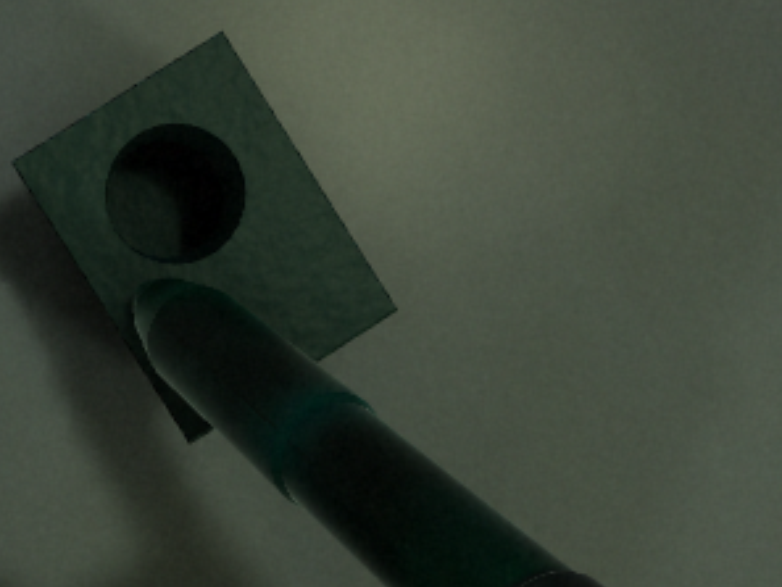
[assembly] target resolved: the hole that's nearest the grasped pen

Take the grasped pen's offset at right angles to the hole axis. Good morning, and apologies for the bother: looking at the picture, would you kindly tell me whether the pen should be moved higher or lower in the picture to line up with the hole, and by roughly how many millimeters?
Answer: Higher, by 10.3 mm
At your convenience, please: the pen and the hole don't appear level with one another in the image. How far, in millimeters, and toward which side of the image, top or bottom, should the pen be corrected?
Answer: Toward the top, 10.3 mm
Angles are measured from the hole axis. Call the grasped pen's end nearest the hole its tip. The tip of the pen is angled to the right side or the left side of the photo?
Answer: It is angled to the left side.
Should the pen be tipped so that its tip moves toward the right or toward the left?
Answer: Its tip should move toward the right.
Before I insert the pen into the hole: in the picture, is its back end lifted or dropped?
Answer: Dropped
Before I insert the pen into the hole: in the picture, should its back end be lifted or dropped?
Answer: Lifted
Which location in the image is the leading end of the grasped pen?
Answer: (147, 294)
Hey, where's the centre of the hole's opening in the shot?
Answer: (175, 193)
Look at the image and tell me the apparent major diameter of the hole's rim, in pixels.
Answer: 142 px
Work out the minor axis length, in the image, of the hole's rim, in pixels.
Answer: 139 px
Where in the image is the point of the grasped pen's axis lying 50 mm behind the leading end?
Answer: (375, 491)
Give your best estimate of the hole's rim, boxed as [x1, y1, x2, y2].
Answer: [105, 123, 245, 263]
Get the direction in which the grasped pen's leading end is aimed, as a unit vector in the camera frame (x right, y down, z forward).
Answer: [-0.40, -0.24, 0.89]
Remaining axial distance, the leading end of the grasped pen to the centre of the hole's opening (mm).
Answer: Hard to tell from nearly end-on: about 0 to 12 mm. A side view would help.
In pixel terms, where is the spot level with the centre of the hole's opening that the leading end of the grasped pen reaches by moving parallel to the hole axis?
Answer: (147, 293)
